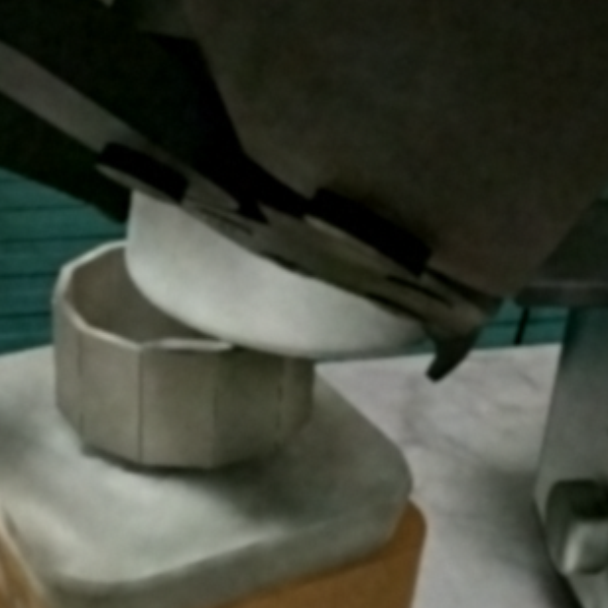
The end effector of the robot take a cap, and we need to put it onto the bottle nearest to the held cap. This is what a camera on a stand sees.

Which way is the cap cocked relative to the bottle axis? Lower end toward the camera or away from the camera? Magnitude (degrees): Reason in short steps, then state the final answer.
If it were straight, the cap would be seen about 64° from end-on
It's seen about 66° from end-on
Its upper end leans 66 - 64 = 2° away from the camera, so its lower end points toward the camera
=> 2° toward
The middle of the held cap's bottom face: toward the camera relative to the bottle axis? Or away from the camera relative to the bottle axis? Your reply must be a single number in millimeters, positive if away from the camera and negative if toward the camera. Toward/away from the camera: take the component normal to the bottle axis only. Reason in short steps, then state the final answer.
Lower end at [293, 282], bottle at [189, 289]
Gap along the axis ≈ 8.2 mm
Pushed straight on, it lands at [289, 339]
Its miss has a component of 44.5 px toward the camera
Scale that way ≈ 3.47 px/mm
Offset = 44.5 / 3.47 = 12.8 mm
=> -12.8
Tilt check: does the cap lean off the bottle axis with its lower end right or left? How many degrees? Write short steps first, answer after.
Lower end at [293, 282]
10 mm back along its center line: [305, 209]
If it were straight, that would be at [298, 209]
The difference has a component of 7.2 px right
At about 8.16 px/mm, that's 7.2 / 8.16 = 0.9 mm
Its upper end leans asin(0.9 / 10) = 5° that way, so its lower end points left
=> 5° left
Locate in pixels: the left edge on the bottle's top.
[52, 282]
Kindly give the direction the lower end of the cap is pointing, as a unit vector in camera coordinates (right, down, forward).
[-0.16, 0.87, 0.47]
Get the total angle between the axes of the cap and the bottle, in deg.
5
